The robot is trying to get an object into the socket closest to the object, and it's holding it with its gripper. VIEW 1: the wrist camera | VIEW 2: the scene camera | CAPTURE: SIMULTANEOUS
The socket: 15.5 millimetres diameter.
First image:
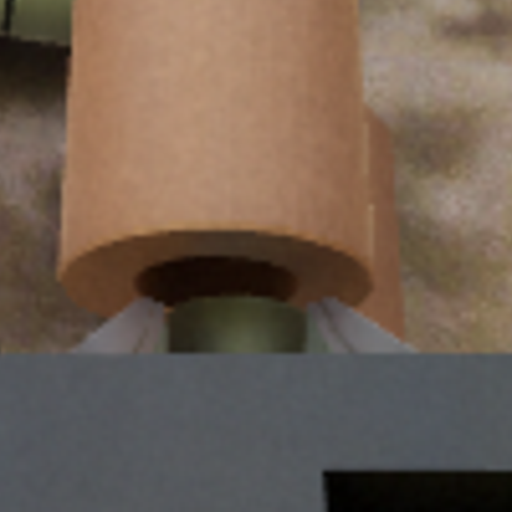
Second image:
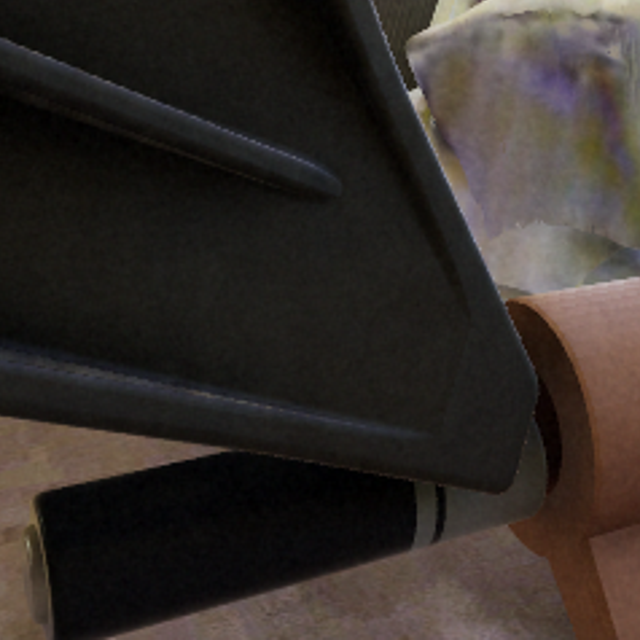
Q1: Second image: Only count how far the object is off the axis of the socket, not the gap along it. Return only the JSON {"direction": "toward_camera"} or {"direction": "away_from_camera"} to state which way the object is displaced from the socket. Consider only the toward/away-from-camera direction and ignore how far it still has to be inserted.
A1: {"direction": "toward_camera"}
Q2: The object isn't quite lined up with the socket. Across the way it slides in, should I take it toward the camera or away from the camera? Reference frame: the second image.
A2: away
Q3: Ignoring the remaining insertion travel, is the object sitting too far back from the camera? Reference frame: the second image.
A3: No.
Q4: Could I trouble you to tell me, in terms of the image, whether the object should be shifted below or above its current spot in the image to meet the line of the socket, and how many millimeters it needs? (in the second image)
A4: Above, 2 mm
